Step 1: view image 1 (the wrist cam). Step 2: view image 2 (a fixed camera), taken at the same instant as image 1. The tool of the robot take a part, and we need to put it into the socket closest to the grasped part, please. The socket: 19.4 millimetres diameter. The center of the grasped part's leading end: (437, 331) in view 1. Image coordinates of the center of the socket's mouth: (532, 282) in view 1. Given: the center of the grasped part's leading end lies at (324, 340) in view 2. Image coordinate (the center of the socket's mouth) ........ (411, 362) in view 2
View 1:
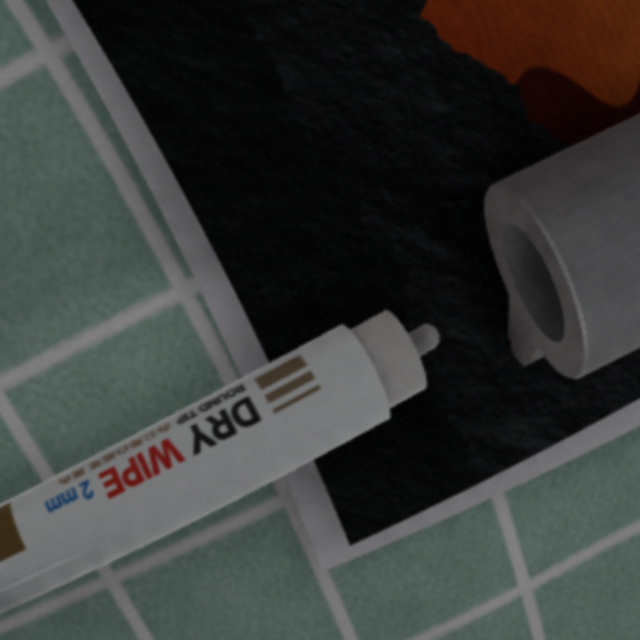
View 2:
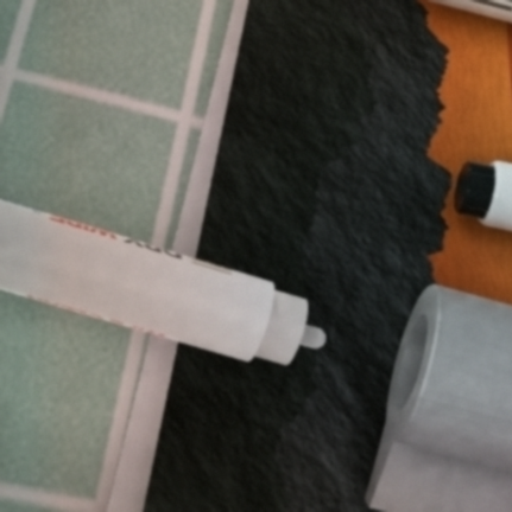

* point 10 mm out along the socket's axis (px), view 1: (478, 309)
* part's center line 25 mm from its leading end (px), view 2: (200, 303)
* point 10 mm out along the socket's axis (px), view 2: (362, 349)
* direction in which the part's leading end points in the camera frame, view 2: [0.91, 0.30, 0.31]
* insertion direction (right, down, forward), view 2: [0.94, 0.26, 0.21]
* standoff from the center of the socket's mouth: 17.5 mm
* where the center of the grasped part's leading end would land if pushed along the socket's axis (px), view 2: (411, 363)
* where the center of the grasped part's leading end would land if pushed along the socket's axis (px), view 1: (533, 284)
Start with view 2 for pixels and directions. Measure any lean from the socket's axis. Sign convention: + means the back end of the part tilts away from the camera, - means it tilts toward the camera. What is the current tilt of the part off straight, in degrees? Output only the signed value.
-6
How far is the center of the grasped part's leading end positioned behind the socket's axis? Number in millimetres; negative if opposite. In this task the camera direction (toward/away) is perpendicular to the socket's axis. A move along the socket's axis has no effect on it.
-0.2
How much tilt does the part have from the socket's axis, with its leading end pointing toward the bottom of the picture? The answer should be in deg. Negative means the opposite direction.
2
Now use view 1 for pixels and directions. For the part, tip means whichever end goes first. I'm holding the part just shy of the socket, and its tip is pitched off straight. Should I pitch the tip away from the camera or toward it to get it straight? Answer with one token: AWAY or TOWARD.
TOWARD
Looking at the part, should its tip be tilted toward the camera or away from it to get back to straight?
toward
